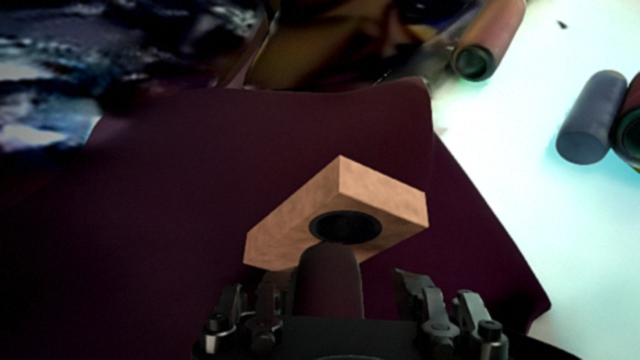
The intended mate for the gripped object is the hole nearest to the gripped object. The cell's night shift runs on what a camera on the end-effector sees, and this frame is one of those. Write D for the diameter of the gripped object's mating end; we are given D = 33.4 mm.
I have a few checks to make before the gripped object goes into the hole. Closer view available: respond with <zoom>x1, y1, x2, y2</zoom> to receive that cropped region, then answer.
<zoom>210, 160, 410, 360</zoom>
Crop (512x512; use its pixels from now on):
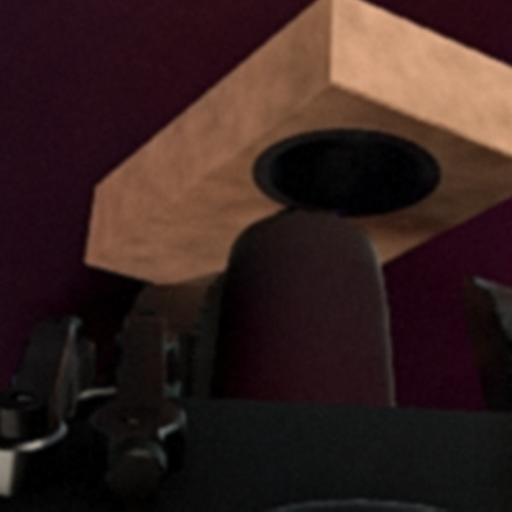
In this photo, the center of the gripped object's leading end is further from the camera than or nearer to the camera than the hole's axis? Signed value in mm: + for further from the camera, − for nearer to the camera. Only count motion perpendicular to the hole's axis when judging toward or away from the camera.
5.7
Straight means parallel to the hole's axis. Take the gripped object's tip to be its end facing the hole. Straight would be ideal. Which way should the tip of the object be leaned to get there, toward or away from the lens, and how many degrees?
Toward the lens, 18°
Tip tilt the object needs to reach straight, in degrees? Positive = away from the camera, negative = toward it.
-18°
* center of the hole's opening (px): [345, 176]
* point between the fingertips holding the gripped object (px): [346, 287]
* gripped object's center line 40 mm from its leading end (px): [299, 389]
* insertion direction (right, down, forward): [0.04, -0.83, 0.56]
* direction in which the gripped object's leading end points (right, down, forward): [0.04, -0.62, 0.79]
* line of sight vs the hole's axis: 62 degrees
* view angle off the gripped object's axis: 47 degrees
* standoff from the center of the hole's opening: 10.9 mm
